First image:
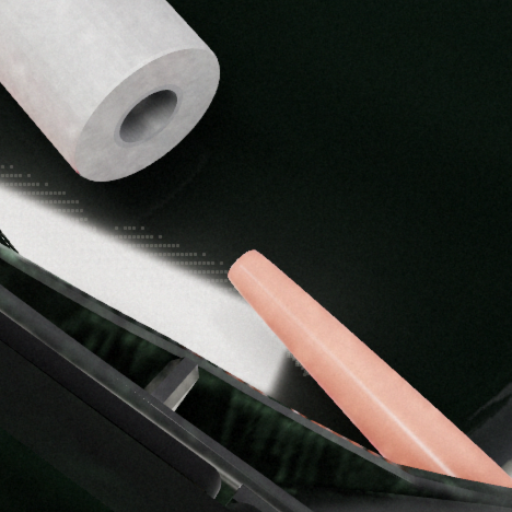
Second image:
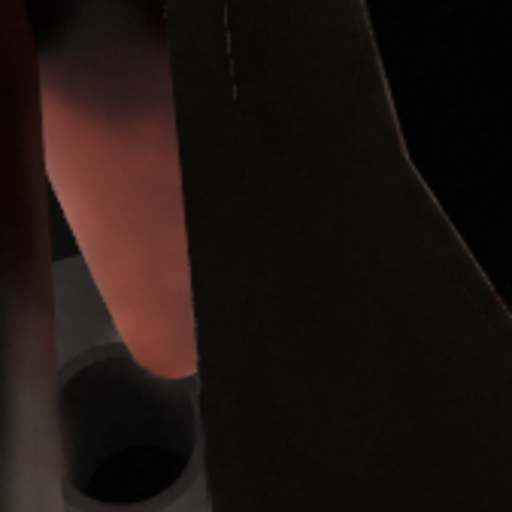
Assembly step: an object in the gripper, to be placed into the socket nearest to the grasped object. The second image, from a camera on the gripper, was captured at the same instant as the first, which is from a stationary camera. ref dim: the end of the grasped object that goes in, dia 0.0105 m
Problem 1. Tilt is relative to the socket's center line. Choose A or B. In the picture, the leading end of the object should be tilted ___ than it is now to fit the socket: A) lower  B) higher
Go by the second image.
B

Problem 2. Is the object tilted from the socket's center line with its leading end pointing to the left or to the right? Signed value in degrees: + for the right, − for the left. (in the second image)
1
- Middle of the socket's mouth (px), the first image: (148, 116)
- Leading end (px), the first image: (237, 260)
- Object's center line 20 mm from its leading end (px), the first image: (325, 348)
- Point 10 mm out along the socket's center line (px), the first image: (185, 158)
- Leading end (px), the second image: (175, 338)
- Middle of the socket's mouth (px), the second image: (121, 429)
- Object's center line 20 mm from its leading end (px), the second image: (155, 230)
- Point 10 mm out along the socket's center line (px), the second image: (113, 403)
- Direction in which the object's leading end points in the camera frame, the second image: [0.06, 0.42, 0.90]
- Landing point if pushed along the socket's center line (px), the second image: (189, 421)
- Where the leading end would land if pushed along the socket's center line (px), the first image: (134, 140)

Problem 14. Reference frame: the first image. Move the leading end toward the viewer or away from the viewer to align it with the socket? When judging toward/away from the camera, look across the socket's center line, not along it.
Toward
